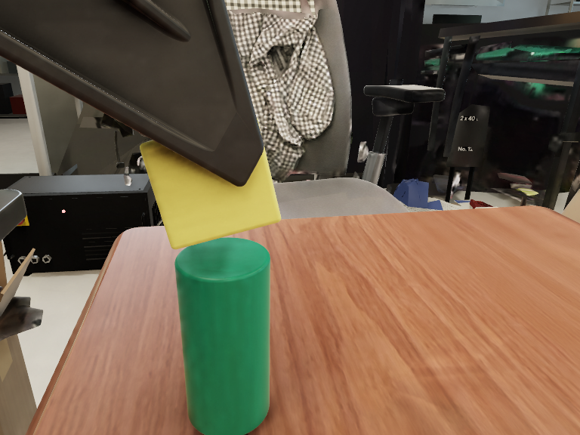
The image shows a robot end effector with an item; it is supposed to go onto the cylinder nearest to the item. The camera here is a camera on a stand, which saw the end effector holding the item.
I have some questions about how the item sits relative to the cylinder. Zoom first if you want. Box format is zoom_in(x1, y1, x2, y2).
zoom_in(120, 150, 300, 330)
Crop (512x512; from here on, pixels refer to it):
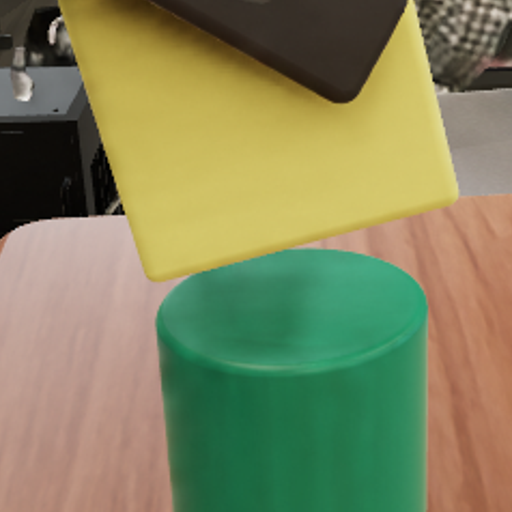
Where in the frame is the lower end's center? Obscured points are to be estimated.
[307, 210]
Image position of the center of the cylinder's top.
[293, 300]
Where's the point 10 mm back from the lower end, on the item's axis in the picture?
[281, 118]
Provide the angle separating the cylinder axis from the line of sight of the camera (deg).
63.4°
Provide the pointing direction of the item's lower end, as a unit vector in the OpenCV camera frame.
[0.23, 0.94, 0.25]
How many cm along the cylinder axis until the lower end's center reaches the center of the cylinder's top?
1.1 cm
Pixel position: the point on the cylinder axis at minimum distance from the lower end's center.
[289, 203]
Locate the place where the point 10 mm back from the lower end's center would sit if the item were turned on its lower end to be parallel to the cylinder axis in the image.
[303, 118]
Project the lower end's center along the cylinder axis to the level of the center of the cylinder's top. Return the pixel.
[311, 308]
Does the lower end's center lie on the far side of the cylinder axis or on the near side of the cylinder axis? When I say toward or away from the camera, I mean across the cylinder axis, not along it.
Near side
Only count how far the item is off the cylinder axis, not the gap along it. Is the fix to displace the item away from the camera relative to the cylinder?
Yes
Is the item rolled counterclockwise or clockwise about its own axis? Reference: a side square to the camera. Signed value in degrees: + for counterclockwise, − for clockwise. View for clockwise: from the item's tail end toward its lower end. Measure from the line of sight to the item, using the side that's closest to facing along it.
-4.2
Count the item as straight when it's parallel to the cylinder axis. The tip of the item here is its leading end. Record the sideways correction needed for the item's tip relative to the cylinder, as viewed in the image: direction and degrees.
Left, 13.0°
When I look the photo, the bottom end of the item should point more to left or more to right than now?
left
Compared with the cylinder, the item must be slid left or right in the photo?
Left
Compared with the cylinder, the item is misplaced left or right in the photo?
Right
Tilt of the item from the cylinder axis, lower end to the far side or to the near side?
Near side
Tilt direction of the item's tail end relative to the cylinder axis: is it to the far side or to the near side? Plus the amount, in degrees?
Far side, 9.0°
